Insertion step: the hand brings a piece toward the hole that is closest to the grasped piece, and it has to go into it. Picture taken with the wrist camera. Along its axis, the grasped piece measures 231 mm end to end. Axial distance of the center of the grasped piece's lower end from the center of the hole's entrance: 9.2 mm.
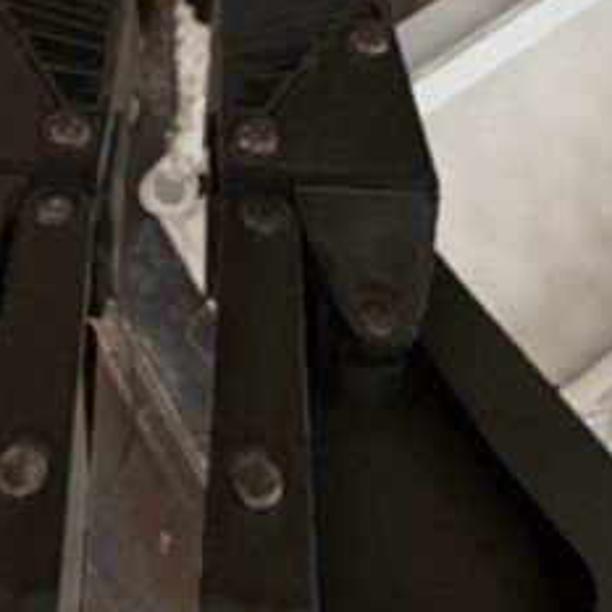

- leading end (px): (180, 161)
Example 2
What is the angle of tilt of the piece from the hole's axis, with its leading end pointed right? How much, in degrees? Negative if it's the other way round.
7
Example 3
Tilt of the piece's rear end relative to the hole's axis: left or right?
left
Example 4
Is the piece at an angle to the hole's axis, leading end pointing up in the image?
no
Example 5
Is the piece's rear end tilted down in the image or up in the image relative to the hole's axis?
up
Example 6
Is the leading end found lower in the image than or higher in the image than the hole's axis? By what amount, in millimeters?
higher, 8.5 mm
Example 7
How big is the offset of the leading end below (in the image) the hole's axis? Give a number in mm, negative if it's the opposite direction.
-8.5
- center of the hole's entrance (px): (172, 185)
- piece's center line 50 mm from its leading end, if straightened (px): (196, 149)
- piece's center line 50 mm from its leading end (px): (179, 140)
